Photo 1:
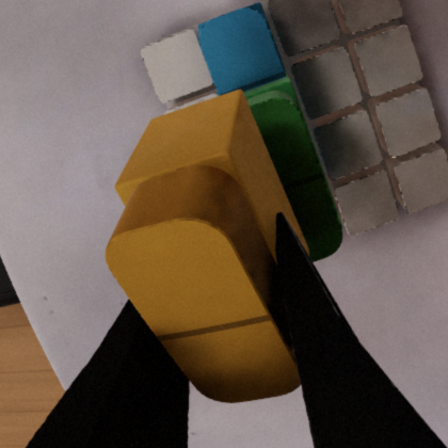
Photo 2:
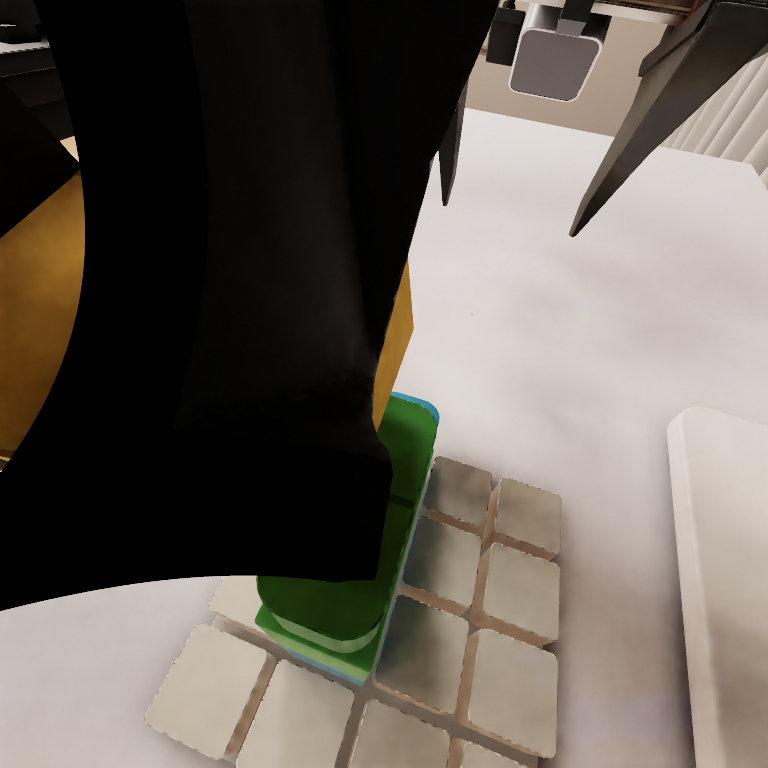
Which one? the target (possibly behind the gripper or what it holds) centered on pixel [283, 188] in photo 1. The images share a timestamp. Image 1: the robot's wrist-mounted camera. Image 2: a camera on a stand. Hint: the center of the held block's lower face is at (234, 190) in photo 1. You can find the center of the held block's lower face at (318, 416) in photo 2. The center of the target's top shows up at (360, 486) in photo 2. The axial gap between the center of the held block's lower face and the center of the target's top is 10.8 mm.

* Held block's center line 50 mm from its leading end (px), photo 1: (214, 306)
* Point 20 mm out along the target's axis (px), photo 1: (286, 209)
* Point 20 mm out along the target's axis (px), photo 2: (362, 441)
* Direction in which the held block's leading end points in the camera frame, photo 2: [0.12, 0.51, 0.85]
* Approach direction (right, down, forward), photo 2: [-0.07, 0.65, 0.75]
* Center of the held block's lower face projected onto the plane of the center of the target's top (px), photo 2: (321, 441)
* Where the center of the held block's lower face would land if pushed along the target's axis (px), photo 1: (235, 180)
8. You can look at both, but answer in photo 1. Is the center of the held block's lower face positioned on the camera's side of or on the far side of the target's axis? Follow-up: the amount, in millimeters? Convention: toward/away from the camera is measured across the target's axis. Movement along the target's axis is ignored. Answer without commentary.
Camera's side, 2.8 mm
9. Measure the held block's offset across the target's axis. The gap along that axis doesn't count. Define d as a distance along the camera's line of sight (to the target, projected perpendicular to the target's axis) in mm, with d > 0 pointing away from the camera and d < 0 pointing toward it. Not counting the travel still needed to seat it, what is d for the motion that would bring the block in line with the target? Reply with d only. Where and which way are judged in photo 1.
2.8
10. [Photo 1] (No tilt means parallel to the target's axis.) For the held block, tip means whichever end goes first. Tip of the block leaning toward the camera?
Yes
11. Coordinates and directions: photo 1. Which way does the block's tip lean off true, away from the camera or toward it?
Toward
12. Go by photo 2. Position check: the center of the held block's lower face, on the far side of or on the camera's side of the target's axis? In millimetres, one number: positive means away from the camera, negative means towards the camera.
13.2
